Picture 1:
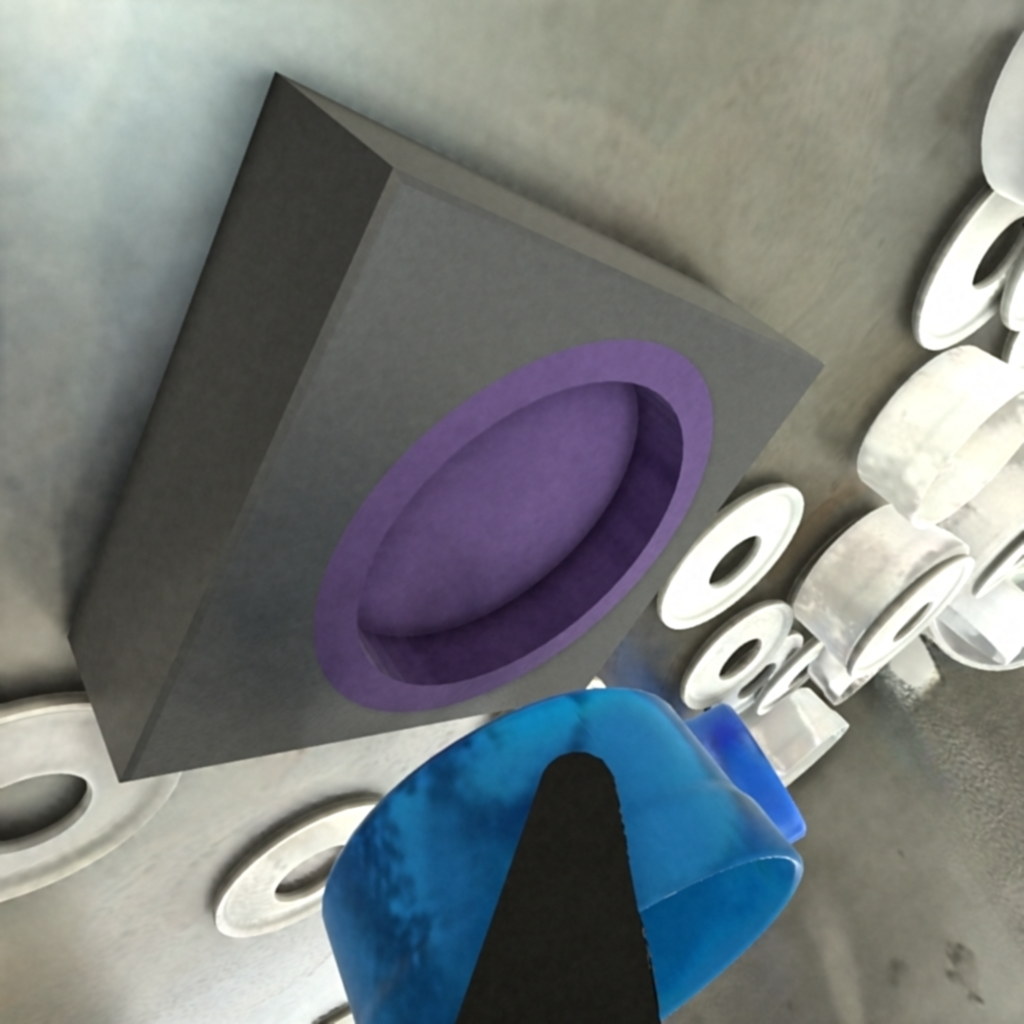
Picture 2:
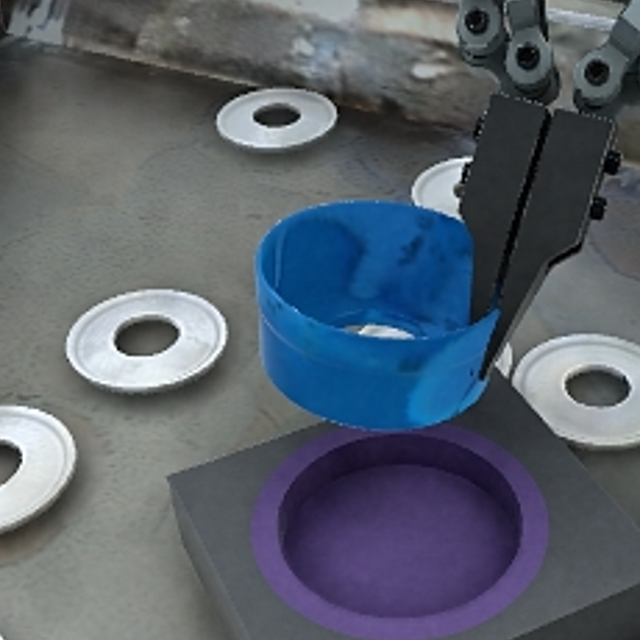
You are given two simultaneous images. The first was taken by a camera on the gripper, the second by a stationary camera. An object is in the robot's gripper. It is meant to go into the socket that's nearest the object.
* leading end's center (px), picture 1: (506, 812)
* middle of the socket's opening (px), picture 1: (533, 548)
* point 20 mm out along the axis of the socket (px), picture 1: (613, 638)
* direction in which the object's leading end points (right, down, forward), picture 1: [-0.46, -0.61, 0.64]
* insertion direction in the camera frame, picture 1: [-0.55, -0.62, 0.56]
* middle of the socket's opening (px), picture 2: (399, 519)
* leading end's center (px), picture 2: (375, 362)
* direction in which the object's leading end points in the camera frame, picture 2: [-0.09, 0.72, 0.69]
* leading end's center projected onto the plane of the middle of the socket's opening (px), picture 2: (378, 438)
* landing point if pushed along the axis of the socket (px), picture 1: (417, 679)

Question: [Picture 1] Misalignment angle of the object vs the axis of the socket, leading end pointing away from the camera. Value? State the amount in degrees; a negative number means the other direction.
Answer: +6

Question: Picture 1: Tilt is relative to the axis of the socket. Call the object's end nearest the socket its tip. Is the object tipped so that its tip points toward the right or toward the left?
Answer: Its tip points toward the right.

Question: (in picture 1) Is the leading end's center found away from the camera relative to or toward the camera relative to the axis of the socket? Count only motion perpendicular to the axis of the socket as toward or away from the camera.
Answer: away

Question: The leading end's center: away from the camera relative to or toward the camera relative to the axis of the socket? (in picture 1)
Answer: away

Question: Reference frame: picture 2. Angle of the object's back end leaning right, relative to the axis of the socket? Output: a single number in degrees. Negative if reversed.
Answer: +7

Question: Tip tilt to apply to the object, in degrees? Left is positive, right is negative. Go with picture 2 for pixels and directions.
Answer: -7°
